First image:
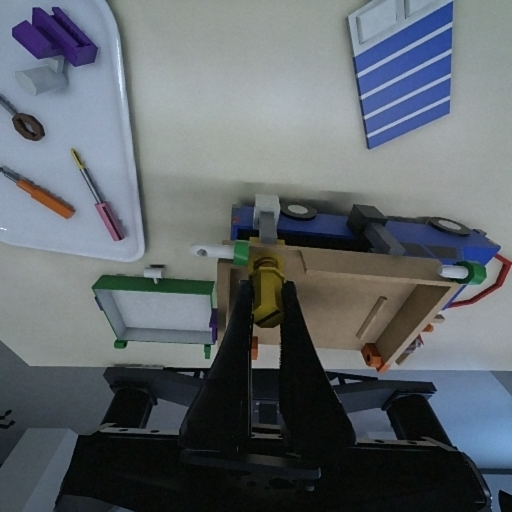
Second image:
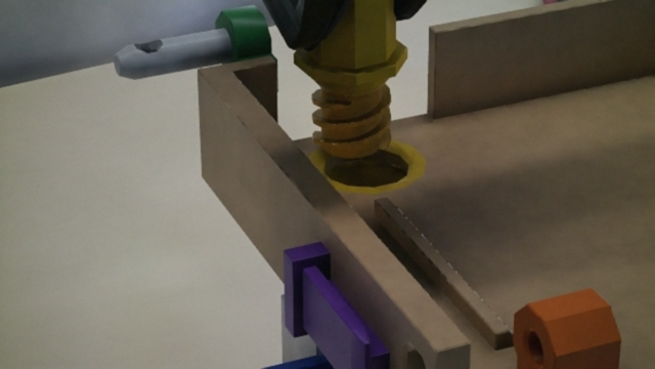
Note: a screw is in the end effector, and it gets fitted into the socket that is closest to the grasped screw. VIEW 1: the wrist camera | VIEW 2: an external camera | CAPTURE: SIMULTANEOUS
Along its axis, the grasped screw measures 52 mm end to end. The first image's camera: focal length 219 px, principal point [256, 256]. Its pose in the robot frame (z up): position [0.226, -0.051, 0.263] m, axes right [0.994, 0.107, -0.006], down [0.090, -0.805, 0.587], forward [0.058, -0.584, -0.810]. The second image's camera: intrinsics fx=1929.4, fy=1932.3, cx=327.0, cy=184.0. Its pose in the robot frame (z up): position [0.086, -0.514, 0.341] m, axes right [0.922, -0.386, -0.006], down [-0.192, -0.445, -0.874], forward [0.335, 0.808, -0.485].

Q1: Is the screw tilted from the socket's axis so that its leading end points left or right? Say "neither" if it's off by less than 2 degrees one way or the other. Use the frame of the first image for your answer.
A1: neither
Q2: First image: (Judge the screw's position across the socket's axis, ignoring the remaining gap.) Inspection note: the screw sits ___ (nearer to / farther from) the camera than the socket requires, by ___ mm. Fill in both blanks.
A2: Nearer to, 6.3 mm
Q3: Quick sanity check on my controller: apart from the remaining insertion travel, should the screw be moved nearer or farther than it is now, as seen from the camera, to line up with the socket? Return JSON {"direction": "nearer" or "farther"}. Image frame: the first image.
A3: {"direction": "farther"}
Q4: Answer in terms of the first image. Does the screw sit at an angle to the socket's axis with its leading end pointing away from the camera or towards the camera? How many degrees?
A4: away, 1 degree
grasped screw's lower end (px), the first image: [265, 261]
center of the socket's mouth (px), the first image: [265, 266]
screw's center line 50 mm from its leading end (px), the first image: [267, 314]
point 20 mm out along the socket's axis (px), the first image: [266, 284]
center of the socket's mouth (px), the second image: [366, 164]
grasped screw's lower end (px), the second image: [351, 144]
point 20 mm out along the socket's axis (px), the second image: [366, 86]
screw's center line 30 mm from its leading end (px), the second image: [350, 26]
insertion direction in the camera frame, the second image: [0.01, 0.87, 0.49]
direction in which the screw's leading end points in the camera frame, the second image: [0.02, 0.88, 0.48]
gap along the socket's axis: 2.3 mm
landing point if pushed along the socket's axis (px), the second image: [351, 153]
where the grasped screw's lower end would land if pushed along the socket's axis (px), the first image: [265, 260]
